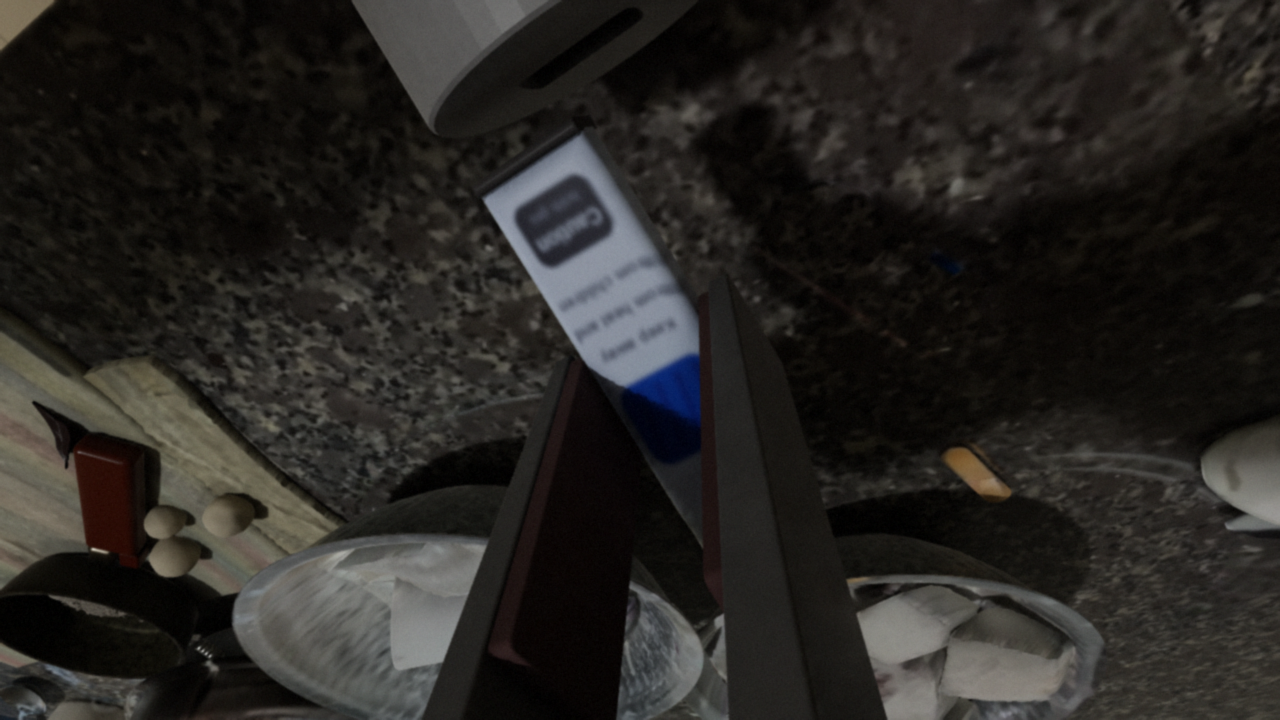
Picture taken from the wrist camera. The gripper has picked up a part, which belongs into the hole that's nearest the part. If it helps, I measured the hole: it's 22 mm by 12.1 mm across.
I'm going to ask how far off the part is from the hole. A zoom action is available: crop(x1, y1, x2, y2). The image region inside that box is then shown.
crop(170, 0, 770, 600)
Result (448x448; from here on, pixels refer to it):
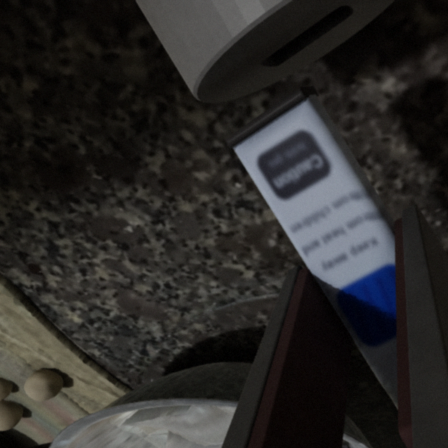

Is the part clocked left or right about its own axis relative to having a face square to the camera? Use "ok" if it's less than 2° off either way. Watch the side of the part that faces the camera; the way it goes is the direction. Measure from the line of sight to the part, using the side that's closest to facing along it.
left

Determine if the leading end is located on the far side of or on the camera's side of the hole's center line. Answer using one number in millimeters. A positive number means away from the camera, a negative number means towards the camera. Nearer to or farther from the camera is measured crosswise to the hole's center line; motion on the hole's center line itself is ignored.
-5.9

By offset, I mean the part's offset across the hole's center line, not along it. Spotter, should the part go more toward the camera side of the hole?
No

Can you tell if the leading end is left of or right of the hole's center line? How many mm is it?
left, 14.6 mm

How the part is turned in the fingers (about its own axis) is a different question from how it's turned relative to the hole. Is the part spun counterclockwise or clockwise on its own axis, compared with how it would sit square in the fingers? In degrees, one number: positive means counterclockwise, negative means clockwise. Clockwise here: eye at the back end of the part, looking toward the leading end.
1

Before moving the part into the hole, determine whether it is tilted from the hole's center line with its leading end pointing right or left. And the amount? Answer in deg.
left, 1°
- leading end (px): [269, 112]
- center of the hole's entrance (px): [307, 38]
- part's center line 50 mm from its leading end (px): [384, 306]
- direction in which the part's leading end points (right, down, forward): [-0.50, -0.83, -0.24]
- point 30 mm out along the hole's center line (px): [374, 163]
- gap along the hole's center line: 9.7 mm
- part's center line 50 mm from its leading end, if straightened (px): [382, 308]
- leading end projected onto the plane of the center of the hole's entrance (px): [244, 68]
